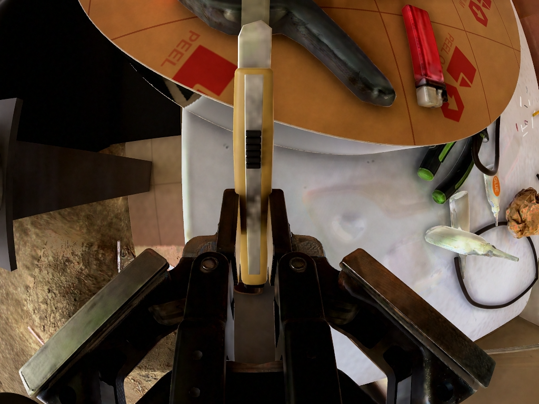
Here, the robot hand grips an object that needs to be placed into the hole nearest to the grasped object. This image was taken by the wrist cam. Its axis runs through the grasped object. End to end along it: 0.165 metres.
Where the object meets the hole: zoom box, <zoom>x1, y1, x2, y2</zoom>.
<zoom>190, 200, 310, 320</zoom>
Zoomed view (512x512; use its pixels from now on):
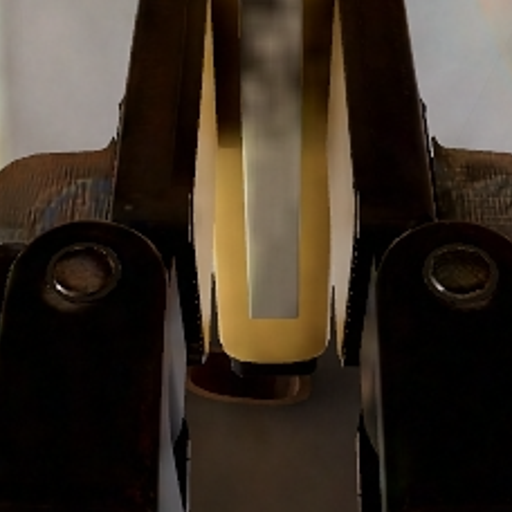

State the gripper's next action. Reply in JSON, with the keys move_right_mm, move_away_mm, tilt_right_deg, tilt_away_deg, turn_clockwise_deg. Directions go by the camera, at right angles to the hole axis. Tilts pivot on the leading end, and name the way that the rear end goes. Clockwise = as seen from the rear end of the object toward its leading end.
{"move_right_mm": -3.8, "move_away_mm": 0.1, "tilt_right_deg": 7, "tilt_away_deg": 14, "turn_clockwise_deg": 0}

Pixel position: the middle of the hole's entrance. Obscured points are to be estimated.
[244, 375]

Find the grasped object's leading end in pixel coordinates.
[274, 361]

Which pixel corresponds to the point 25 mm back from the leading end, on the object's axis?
[273, 242]

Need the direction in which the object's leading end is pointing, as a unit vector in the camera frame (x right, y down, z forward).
[-0.03, 0.82, 0.58]

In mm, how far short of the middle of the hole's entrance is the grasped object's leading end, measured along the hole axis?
4 mm

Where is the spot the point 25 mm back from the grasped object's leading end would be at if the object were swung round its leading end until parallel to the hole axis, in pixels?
[304, 215]

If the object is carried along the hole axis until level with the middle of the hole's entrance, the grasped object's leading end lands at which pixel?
[271, 381]
